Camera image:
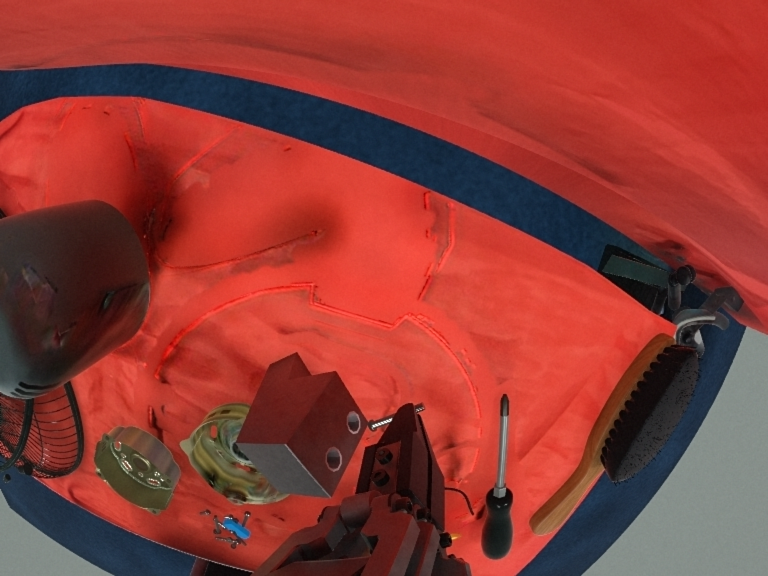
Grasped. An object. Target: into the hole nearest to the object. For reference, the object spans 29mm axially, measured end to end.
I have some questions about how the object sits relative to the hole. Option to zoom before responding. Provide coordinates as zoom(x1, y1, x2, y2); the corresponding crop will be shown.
zoom(320, 370, 420, 470)
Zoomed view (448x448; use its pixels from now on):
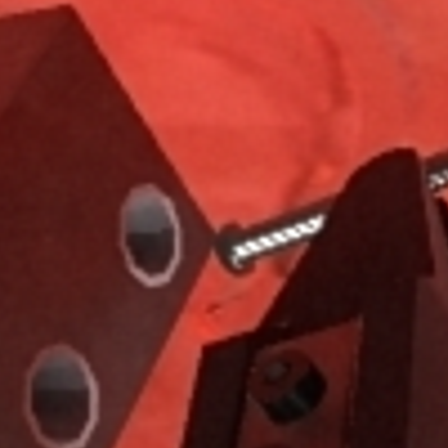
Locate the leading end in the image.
(222, 254)
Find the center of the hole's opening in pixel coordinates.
(150, 235)
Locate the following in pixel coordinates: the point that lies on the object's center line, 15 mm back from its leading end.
(346, 208)
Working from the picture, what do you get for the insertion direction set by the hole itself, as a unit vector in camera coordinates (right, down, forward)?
[-0.85, 0.29, 0.43]
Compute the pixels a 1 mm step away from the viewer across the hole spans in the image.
5.3
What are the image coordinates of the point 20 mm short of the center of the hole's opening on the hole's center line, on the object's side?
(305, 218)
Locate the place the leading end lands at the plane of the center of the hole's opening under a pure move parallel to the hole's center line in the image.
(153, 260)
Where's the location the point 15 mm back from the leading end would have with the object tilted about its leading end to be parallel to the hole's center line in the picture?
(343, 241)
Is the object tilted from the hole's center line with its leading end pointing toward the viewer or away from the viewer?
toward
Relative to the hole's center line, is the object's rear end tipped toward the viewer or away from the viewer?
away
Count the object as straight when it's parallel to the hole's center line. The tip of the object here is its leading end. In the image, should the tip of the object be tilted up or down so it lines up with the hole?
up
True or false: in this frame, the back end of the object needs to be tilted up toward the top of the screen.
False
